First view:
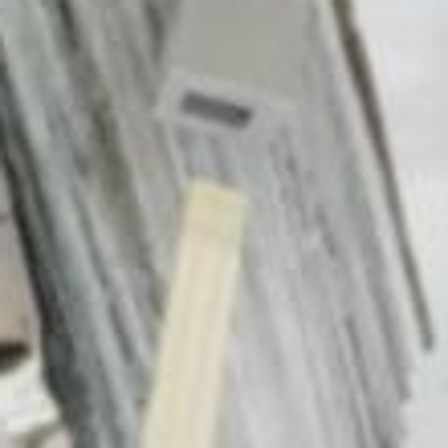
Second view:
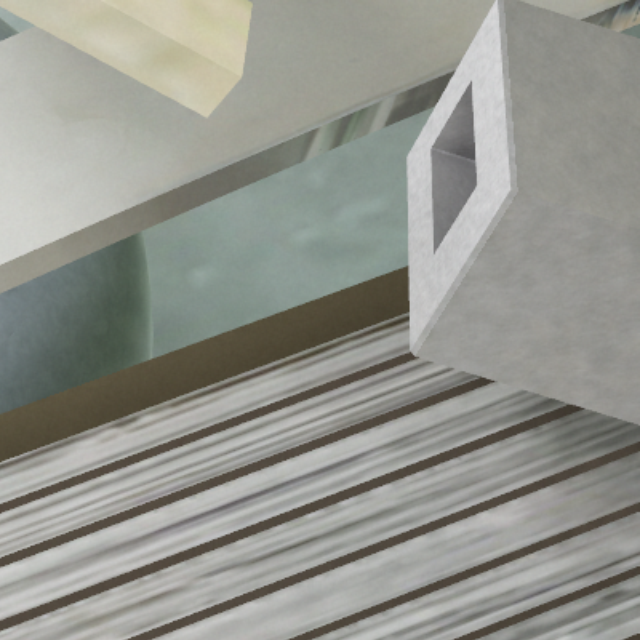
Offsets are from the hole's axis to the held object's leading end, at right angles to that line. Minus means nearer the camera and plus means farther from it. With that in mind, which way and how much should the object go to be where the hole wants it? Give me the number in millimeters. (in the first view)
+5.4 mm
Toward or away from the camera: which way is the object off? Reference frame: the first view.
Toward the camera
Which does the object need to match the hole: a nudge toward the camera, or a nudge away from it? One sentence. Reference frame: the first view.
It needs a nudge away from the camera.
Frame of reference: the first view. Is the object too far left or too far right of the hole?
right
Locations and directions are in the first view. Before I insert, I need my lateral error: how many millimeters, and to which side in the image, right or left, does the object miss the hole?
3.6 mm, right
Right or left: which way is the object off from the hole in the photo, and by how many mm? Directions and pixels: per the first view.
Right, 3.6 mm
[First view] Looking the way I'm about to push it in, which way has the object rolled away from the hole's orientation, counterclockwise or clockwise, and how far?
Counterclockwise, 2°.
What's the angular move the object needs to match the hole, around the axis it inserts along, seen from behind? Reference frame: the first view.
2 degrees clockwise
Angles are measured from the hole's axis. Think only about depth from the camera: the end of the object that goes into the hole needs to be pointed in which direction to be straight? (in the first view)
Toward the camera
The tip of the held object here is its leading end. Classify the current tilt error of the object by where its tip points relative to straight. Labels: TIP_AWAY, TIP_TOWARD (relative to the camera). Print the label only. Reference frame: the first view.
TIP_AWAY
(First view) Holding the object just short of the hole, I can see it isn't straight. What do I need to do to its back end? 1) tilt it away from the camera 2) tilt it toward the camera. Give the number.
1
